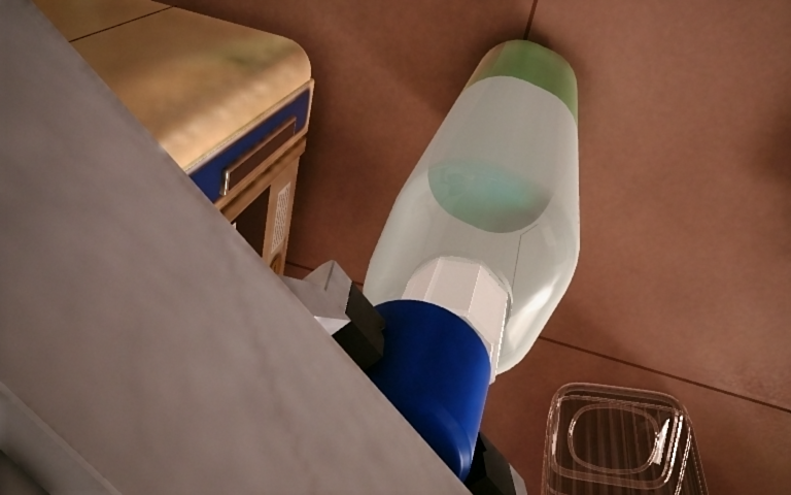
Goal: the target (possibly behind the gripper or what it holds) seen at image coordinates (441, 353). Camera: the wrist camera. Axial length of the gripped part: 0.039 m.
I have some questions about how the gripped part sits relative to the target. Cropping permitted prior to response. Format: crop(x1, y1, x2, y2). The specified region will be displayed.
crop(280, 205, 570, 495)
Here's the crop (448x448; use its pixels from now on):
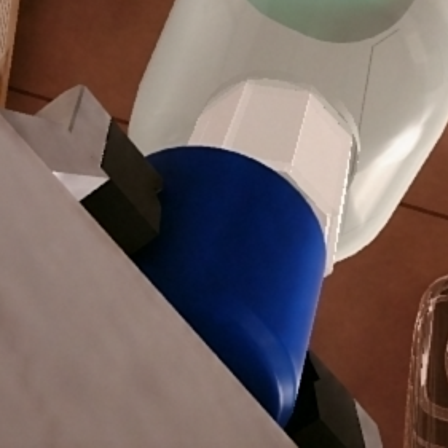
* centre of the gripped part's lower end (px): (213, 237)
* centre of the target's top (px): (249, 229)
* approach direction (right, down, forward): [0.23, -0.43, 0.87]
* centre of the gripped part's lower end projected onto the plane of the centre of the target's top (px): (219, 223)
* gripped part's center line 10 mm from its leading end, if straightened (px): (196, 286)

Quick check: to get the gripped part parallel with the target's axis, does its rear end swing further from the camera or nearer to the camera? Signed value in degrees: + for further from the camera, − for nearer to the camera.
-4

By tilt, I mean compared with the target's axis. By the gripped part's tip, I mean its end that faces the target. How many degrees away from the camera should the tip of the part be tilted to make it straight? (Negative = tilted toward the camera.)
4°

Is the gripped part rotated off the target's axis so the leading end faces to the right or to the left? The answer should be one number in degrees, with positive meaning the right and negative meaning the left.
1
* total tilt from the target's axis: 4°
